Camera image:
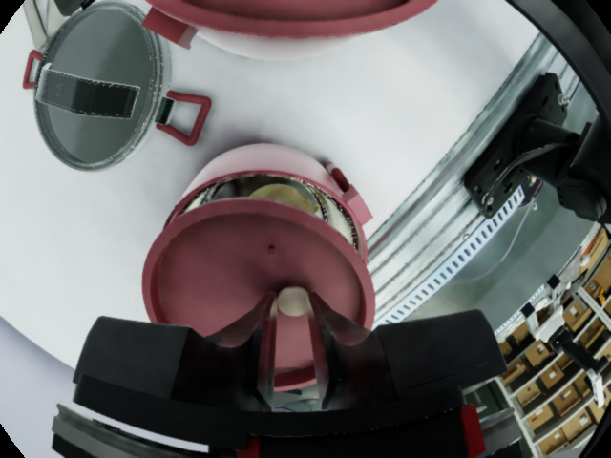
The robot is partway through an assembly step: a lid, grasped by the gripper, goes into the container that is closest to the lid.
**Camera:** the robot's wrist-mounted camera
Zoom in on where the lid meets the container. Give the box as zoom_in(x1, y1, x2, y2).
zoom_in(60, 30, 440, 410)
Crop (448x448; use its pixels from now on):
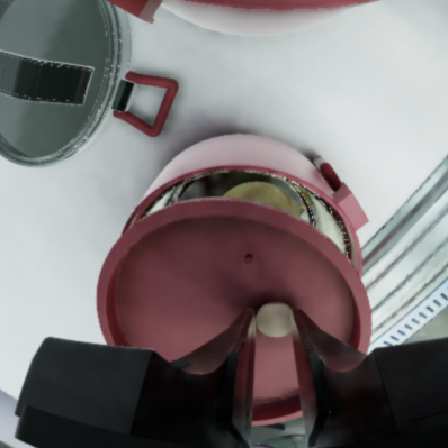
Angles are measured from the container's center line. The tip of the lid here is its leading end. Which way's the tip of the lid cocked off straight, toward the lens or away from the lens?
Away
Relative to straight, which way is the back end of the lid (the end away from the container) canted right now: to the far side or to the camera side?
Camera side
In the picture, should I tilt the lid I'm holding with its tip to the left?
Yes
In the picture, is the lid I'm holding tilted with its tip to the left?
No
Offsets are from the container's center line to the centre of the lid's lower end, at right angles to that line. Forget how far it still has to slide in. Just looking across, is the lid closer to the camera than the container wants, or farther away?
farther away
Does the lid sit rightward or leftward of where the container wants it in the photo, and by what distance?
Leftward, 4.4 mm
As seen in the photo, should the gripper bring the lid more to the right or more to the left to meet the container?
It should bring it more to the right.
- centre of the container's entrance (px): (239, 289)
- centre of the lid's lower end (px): (230, 327)
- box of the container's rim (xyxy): [120, 170, 358, 359]
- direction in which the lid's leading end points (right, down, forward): [-0.04, -0.32, 0.95]
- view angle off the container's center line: 41°
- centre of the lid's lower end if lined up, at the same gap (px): (238, 313)
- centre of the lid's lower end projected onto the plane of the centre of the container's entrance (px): (231, 303)
